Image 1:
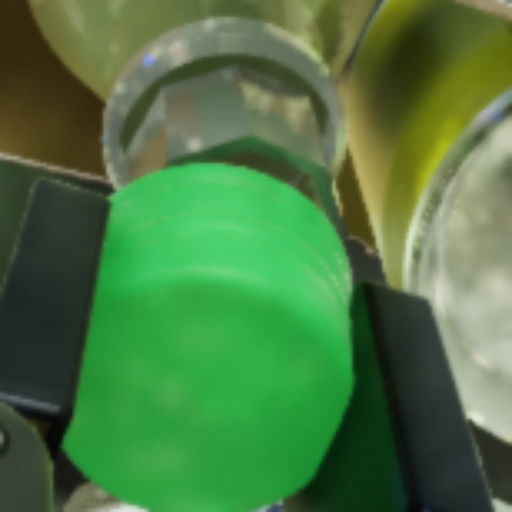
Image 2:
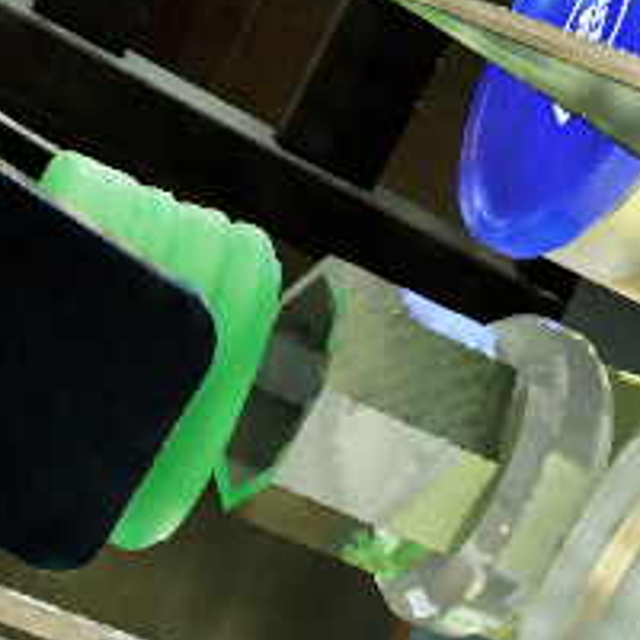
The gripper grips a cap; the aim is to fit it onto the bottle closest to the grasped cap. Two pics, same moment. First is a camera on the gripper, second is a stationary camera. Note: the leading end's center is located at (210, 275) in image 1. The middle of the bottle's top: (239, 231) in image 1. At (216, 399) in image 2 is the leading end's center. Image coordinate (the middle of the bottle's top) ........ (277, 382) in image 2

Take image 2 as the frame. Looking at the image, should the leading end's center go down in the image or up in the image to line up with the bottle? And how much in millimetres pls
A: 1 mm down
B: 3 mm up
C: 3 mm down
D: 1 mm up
B

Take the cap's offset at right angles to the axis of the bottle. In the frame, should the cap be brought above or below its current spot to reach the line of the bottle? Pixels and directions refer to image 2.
Above

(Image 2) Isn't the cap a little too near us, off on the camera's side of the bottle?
No

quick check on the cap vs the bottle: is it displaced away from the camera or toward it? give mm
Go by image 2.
away from the camera, 2 mm

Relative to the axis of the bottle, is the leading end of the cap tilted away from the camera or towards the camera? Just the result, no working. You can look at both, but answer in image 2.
towards

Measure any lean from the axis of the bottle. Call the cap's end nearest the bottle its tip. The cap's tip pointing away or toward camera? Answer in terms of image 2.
toward
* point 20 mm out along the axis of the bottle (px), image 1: (258, 367)
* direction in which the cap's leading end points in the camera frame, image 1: [-0.02, -0.37, 0.93]
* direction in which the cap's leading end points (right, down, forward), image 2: [0.91, 0.36, 0.20]
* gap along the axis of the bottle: 3 mm
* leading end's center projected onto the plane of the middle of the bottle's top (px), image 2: (252, 415)
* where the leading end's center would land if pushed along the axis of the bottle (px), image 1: (208, 255)

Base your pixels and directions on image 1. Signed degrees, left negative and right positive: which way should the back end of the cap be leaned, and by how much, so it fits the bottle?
+6°

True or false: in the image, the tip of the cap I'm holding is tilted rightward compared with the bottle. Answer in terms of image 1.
True
